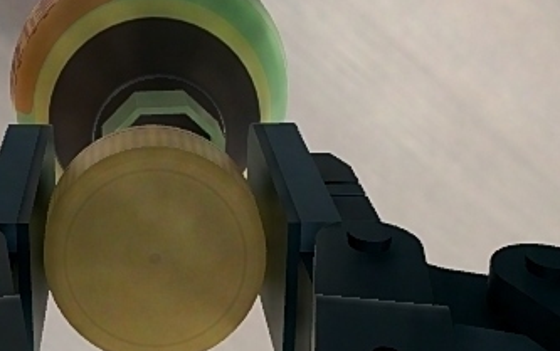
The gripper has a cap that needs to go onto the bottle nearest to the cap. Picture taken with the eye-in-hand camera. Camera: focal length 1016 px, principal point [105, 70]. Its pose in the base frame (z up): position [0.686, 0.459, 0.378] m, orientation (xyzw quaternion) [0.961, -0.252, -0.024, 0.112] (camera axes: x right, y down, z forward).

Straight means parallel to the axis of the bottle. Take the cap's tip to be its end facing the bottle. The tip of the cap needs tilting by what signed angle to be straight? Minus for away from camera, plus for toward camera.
+8°
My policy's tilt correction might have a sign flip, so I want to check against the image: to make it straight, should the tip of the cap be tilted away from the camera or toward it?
The tip should be tilted toward the camera.
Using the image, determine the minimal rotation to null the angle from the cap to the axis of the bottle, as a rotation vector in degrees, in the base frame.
[7, -2, 0]
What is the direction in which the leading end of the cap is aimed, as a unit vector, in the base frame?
[-0.04, -0.12, -0.99]
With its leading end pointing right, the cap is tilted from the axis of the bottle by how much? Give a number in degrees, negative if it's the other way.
0
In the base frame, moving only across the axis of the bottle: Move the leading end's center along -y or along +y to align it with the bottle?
-y
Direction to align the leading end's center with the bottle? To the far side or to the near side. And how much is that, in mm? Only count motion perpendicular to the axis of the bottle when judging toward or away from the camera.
Far side, 8 mm
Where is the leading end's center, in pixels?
[152, 227]
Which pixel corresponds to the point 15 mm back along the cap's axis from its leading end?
[155, 255]
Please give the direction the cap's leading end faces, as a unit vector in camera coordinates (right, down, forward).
[0.02, -0.10, 0.99]
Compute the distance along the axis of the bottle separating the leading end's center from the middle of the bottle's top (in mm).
51 mm
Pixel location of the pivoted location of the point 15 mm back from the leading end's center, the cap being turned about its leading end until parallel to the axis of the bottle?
[158, 269]
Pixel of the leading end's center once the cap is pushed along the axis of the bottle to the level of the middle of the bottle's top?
[138, 131]
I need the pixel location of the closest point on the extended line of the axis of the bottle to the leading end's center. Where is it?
[186, 271]
